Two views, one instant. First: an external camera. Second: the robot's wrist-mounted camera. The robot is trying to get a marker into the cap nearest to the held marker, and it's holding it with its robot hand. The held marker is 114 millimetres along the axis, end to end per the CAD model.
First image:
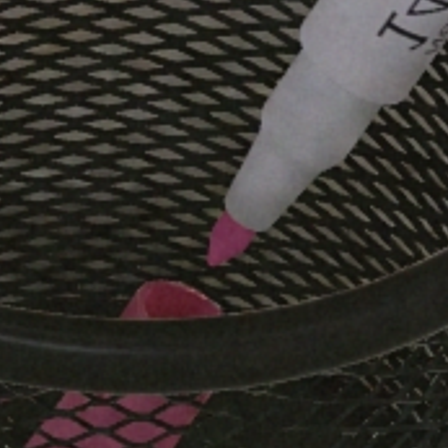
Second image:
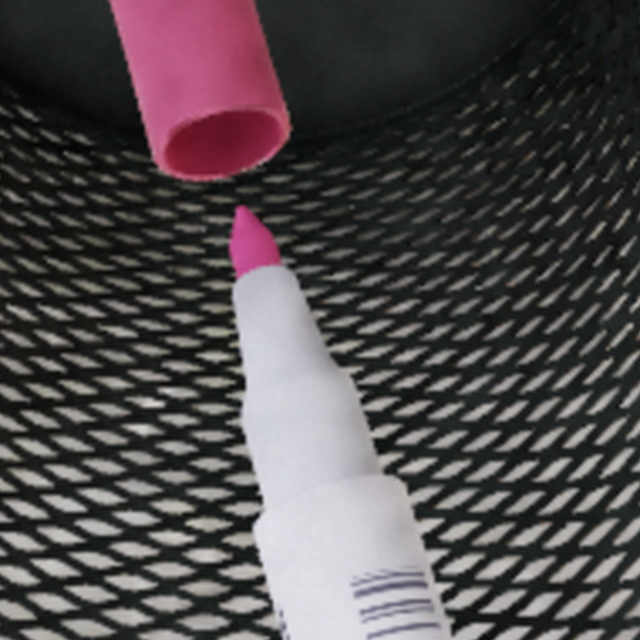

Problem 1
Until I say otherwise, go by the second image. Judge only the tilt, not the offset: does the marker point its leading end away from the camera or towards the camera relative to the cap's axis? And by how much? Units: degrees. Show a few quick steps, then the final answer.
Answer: If it were straight, the marker would be seen about 62° from end-on
It's seen about 62° from end-on
Its rear end leans 62 - 62 = 0°
Answer: 0 deg
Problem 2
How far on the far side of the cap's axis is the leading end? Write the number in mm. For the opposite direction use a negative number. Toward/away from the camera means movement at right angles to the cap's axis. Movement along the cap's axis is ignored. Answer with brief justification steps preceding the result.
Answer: The second image: leading end at (241, 208), cap at (223, 143)
The first image: leading end at (211, 263), cap at (189, 321)
Let g be the gap along the axis, d the offset away from the second image's camera, and s the offset to the right in the second image
s ≈ 0.0 mm
In the second image it looks 5.0 mm out along the axis: 0.87 g + 0.5 d = 5.0
In the first image it looks -1.4 mm across the axis (right is positive): 0.89 d - 0.46 s = -1.4
Solving: g = 6.7 mm, d = -1.6 mm
Answer: -1.6
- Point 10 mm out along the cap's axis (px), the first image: (245, 242)
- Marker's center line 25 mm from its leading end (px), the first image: (357, 54)
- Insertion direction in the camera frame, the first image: [-0.50, 0.71, 0.49]
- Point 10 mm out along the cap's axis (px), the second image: (255, 256)
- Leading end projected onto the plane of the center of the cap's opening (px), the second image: (220, 133)
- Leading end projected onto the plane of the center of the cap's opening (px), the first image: (174, 316)
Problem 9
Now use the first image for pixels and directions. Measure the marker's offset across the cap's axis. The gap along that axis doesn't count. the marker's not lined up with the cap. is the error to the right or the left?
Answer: to the left
